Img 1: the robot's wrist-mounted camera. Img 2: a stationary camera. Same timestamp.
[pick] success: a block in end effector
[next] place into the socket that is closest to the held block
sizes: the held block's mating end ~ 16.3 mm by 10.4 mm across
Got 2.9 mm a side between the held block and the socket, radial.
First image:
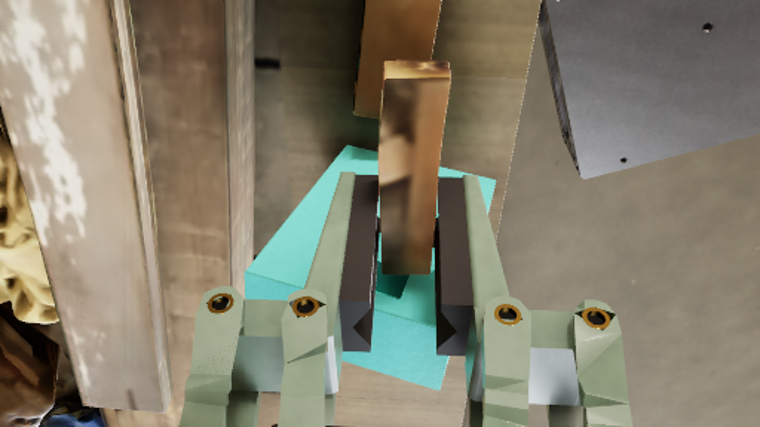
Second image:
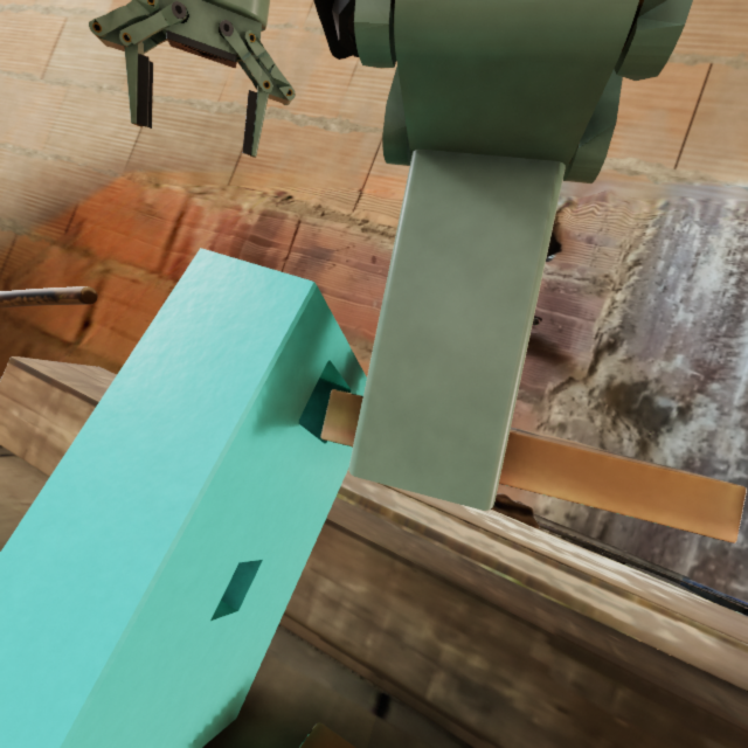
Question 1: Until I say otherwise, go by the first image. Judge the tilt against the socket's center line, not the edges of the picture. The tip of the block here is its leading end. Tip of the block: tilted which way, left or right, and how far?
5° to the right
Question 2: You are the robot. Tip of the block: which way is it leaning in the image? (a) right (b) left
a
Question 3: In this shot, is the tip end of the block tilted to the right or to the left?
It's tilted to the right.
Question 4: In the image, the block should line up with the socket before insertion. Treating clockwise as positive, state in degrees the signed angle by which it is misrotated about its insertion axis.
-15°
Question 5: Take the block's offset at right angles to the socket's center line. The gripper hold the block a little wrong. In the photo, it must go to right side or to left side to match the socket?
Left side
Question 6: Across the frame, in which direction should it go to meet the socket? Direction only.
left
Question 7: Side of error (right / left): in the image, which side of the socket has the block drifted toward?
Right
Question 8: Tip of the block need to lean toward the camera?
Yes
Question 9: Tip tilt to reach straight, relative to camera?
8° toward the camera.
